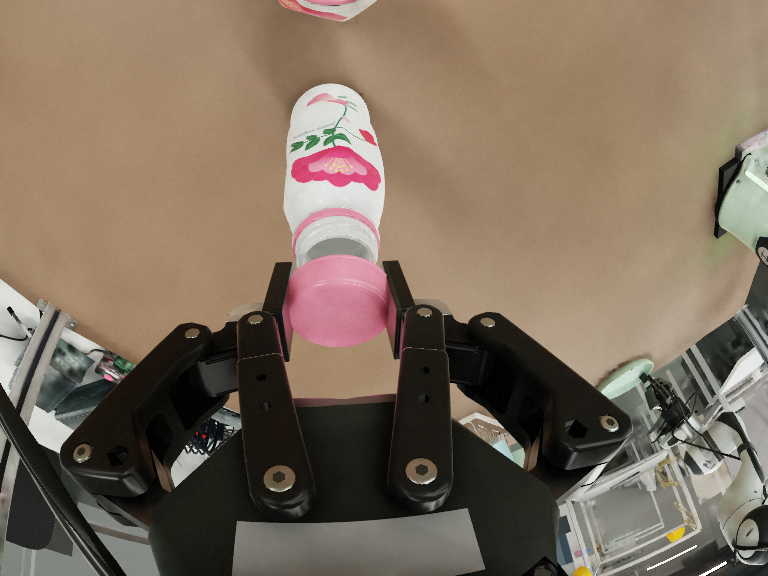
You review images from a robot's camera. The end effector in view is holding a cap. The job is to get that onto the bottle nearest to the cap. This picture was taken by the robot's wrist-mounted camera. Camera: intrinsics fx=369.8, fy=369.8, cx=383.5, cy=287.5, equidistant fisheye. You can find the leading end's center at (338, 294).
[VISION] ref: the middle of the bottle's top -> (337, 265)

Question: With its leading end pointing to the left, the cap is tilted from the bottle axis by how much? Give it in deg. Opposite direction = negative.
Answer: -1

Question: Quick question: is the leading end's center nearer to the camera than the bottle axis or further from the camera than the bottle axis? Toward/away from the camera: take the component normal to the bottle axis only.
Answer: Nearer
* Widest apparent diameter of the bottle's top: 78 px
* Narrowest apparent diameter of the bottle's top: 58 px
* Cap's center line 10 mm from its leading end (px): (339, 314)
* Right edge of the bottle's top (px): (376, 262)
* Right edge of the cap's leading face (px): (391, 291)
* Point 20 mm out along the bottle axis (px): (339, 298)
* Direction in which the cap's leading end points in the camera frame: [-0.12, -0.71, 0.69]
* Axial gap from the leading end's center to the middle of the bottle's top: 22 mm
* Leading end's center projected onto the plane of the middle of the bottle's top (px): (336, 256)
